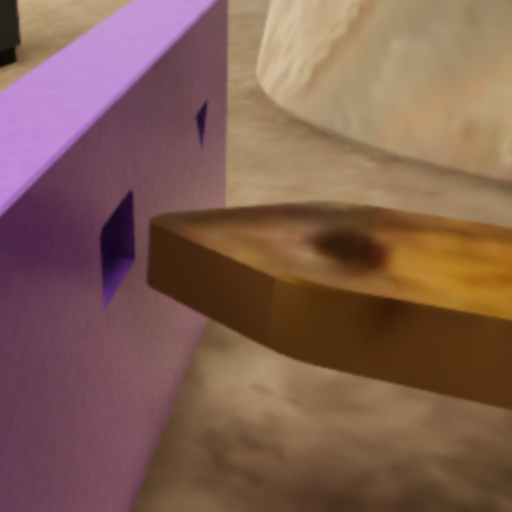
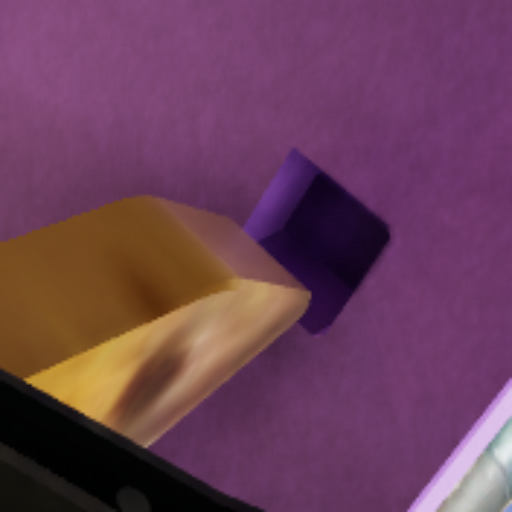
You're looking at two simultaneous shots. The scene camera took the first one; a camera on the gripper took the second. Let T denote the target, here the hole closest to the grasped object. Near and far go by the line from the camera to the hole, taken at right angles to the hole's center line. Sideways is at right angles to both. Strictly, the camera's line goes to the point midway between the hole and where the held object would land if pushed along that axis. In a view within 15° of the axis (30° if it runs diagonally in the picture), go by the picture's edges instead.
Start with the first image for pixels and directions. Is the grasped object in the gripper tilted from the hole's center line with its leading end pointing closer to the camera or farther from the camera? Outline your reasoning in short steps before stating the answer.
If it were straight, the grasped object would be seen about 76° from end-on
It's seen about 81° from end-on
Its back end leans 81 - 76 = 5° farther from the camera, so its leading end points closer to the camera
Answer: closer
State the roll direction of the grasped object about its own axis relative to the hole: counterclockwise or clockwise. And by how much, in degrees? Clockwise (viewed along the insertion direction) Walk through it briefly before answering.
Across its leading end, its midline runs from (146, 281) to (149, 215)
Matched to the hole, that would run from (146, 281) to (149, 214)
So it's rolled about 1° counterclockwise
Answer: counterclockwise, 1°
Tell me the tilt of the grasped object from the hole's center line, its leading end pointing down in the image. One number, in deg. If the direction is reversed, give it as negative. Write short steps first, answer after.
Leading end at (147, 248)
30 mm back along its center line: (339, 282)
If it were straight, that would be at (339, 278)
The difference has a component of 4.3 px down in the image
At about 6.35 px/mm, that's 4.3 / 6.35 = 0.7 mm
Its back end leans asin(0.7 / 30) = 1° that way, so its leading end points up in the image
Answer: -1
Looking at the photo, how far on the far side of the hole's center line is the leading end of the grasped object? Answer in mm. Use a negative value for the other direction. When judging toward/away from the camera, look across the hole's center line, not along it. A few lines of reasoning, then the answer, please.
The first image: leading end at (147, 248), hole at (118, 246)
The second image: leading end at (272, 263), hole at (306, 244)
Let g be the gap along the axis, d the offset away from the first image's camera, and s the offset downward in the first image
s ≈ -0.4 mm
In the first image it looks 5.0 mm out along the axis: 0.96 g + 0.28 d = 5.0
In the second image it looks 4.7 mm out along the axis: 0.56 g + 0.83 d - 0.09 s = 4.7
Solving: g = 4.4 mm, d = 2.6 mm
Answer: 2.6
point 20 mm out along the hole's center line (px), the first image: (238, 265)
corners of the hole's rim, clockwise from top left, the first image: (132, 186), (135, 260), (103, 311), (99, 231)
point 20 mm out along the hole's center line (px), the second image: (217, 291)
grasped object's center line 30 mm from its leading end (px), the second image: (104, 340)
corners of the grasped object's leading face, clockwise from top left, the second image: (237, 214), (320, 291), (307, 313), (225, 236)
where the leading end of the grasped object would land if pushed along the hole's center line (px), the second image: (291, 253)
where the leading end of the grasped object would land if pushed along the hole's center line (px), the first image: (123, 245)
